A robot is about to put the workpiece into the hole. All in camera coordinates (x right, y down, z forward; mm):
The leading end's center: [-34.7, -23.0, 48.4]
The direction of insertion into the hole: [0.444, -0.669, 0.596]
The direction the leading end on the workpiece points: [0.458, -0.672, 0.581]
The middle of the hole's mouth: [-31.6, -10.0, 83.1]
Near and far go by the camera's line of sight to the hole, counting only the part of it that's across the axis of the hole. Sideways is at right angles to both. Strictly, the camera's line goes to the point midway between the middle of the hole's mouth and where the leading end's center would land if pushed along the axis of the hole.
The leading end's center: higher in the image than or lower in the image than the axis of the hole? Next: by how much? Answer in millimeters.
higher, 26.5 mm
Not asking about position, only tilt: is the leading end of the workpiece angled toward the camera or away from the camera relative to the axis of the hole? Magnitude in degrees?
toward, 1 degree
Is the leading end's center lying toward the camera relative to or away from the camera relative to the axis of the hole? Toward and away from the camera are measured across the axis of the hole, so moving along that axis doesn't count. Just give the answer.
toward
